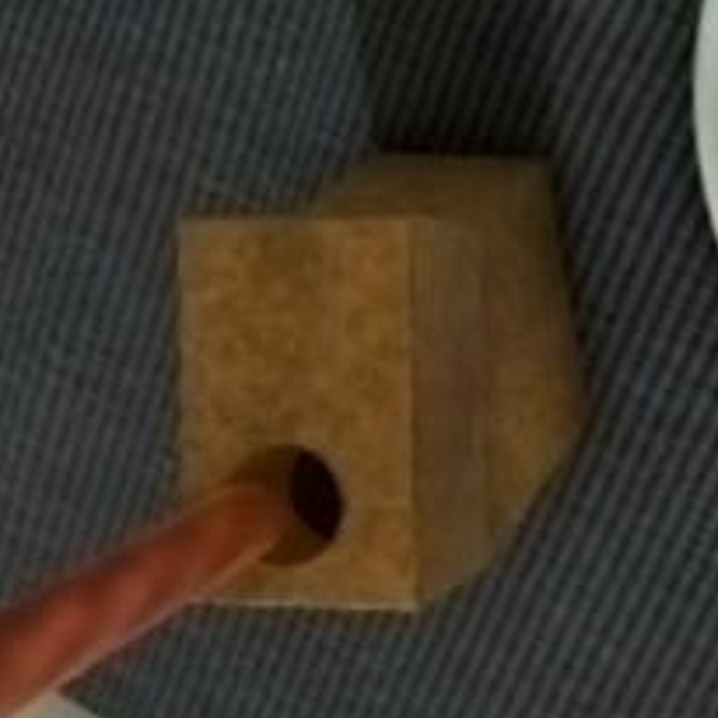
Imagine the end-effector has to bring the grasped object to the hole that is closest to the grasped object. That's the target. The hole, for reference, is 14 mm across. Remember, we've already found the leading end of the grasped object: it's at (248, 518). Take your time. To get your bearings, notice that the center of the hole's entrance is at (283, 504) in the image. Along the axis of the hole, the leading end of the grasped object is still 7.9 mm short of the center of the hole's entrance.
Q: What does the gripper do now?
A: Swing the grasped object's rear end 2.1° right and 5.1° up in the image, pivoting on its leading end. Shift the grasped object 2.1 mm right. Then guide it straight in.
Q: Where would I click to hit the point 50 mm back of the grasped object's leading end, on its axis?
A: (94, 609)
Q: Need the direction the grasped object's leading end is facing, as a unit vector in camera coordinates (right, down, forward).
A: [0.35, 0.04, 0.94]
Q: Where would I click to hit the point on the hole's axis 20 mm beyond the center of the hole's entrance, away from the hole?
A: (239, 518)
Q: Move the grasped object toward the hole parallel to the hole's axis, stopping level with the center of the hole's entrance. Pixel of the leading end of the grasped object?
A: (265, 513)
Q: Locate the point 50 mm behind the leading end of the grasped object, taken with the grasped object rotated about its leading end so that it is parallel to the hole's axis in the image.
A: (112, 560)
